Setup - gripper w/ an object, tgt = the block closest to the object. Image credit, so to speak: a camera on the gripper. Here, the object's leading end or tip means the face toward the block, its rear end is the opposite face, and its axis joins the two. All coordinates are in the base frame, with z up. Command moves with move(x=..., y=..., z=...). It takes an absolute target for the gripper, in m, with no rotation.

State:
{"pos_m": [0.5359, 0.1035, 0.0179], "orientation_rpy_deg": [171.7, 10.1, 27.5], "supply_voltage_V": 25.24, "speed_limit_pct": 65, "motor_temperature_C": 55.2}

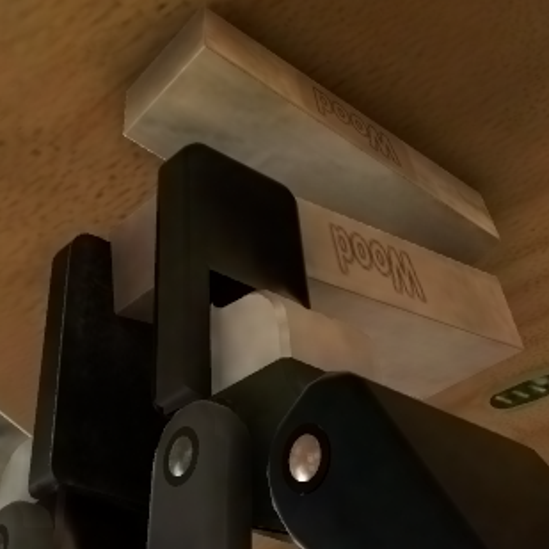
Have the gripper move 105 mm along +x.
move(x=0.6409, y=0.1035, z=0.0179)
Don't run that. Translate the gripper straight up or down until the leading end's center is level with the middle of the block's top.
move(x=0.5359, y=0.1035, z=0.0040)
